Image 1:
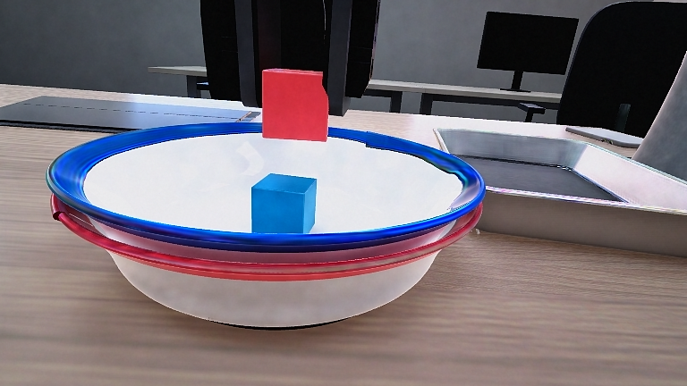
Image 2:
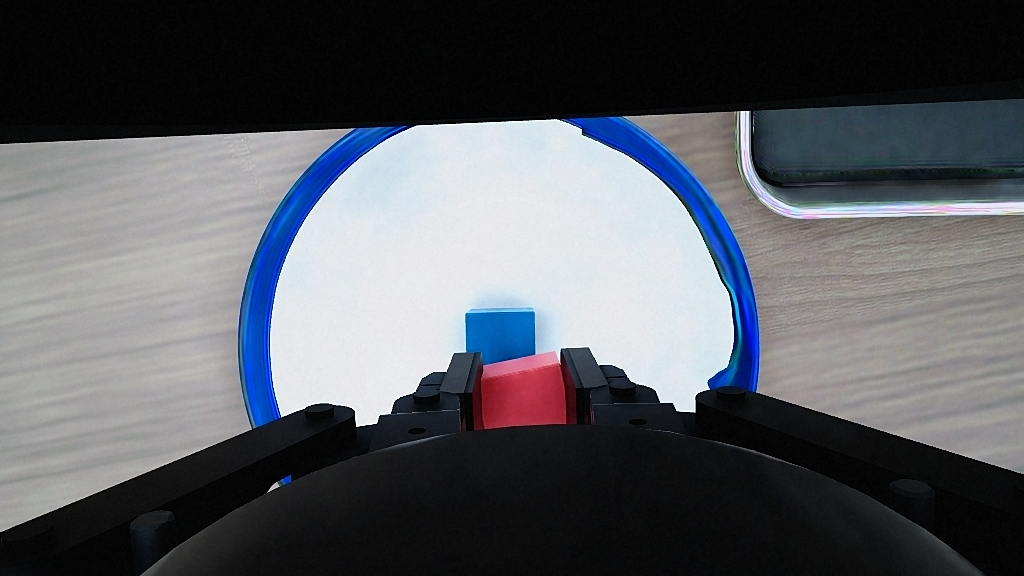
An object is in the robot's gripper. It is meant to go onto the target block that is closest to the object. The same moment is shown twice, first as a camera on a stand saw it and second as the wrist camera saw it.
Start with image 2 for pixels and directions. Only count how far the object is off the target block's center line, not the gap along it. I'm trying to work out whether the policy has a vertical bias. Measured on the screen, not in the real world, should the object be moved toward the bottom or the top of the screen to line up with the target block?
Top

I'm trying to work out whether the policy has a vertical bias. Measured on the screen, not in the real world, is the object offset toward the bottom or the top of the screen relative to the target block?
Bottom

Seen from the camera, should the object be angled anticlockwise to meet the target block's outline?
No

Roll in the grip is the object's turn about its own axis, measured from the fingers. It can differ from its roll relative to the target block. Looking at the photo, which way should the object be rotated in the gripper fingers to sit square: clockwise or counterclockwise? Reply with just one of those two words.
clockwise

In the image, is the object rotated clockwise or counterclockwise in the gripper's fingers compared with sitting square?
counterclockwise

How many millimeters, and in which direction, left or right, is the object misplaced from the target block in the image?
7.0 mm, right

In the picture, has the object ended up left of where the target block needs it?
No
